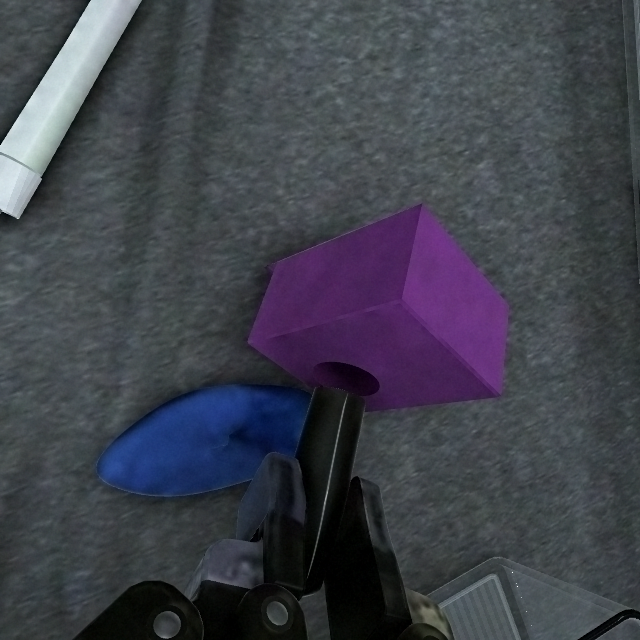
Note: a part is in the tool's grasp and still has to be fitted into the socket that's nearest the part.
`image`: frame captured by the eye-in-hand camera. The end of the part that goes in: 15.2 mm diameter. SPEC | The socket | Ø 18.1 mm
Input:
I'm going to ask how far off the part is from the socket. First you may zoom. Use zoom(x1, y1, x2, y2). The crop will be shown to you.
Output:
zoom(220, 310, 490, 580)
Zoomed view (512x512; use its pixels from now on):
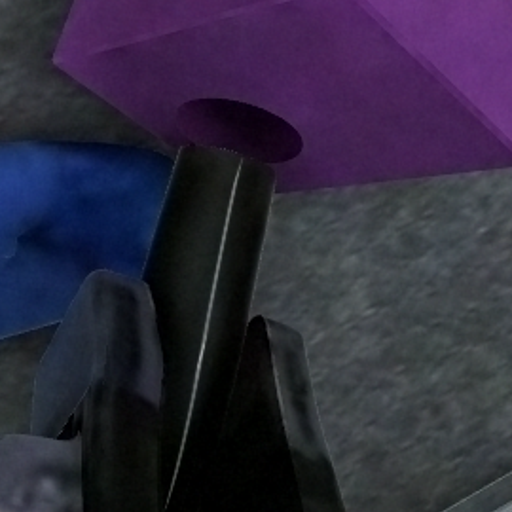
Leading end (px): [228, 160]
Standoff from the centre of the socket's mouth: 1.5 mm
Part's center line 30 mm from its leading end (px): [173, 378]
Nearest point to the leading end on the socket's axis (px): [235, 142]
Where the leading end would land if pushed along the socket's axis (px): [231, 151]

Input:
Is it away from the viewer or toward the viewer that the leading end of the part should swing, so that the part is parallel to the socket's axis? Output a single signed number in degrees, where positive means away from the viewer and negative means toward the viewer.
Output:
+13

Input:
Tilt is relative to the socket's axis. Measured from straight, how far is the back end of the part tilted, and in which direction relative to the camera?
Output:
13°, away from the camera
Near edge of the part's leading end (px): [231, 150]
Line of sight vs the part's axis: 79°
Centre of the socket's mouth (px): [237, 132]
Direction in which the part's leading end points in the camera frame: [0.25, -0.91, 0.31]

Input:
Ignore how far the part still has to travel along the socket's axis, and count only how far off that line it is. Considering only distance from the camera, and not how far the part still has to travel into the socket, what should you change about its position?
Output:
Move it closer to the camera
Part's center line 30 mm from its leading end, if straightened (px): [173, 372]
